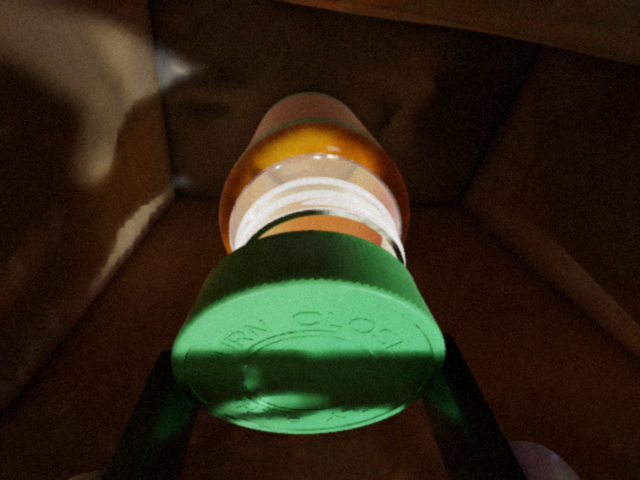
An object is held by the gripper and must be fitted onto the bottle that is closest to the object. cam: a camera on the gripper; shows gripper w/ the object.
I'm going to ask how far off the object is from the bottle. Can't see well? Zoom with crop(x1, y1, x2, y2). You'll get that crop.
crop(150, 140, 480, 470)
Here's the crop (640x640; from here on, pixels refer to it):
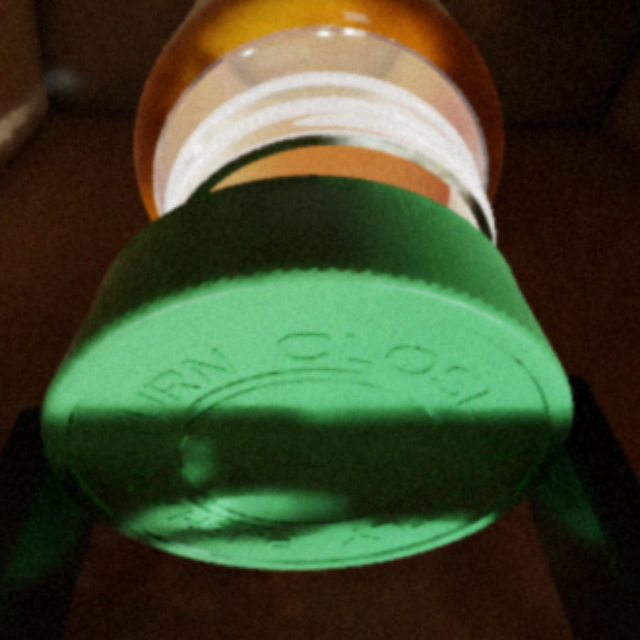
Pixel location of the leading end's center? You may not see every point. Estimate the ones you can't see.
(311, 349)
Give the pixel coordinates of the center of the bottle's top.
(331, 285)
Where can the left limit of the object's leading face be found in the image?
(102, 360)
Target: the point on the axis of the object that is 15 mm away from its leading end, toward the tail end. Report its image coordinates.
(312, 435)
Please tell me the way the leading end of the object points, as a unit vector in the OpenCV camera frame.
[-0.04, -0.57, 0.82]
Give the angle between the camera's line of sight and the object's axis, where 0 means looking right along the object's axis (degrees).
51°
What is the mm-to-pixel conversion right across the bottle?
5.5
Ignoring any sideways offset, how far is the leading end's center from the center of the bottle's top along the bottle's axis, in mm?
12 mm
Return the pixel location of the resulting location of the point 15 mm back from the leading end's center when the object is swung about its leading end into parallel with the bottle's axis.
(313, 435)
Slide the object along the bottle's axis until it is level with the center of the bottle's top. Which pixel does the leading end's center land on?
(309, 297)
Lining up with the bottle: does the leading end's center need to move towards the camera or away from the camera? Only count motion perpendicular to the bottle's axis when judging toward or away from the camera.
Towards
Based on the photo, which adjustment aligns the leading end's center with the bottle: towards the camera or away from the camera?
Towards
